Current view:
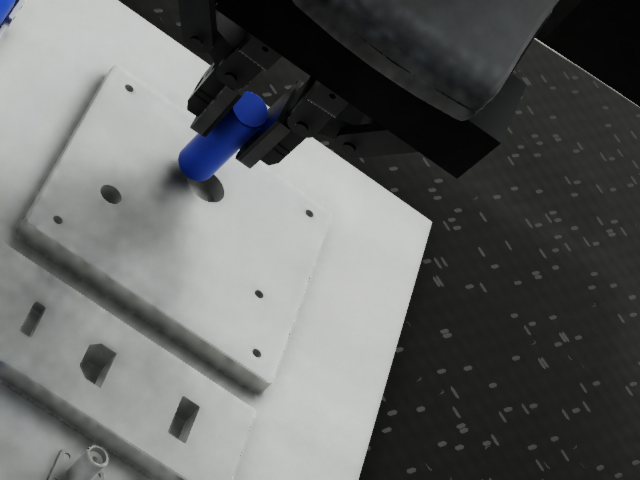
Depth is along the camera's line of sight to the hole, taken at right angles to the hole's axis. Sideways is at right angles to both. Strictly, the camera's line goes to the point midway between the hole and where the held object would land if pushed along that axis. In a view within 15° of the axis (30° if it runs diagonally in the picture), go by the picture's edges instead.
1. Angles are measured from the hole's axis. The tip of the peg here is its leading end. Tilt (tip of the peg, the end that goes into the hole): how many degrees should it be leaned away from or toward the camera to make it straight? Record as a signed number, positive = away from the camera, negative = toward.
-16°
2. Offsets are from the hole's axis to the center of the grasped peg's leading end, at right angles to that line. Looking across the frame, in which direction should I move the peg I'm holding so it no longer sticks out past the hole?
To the right.
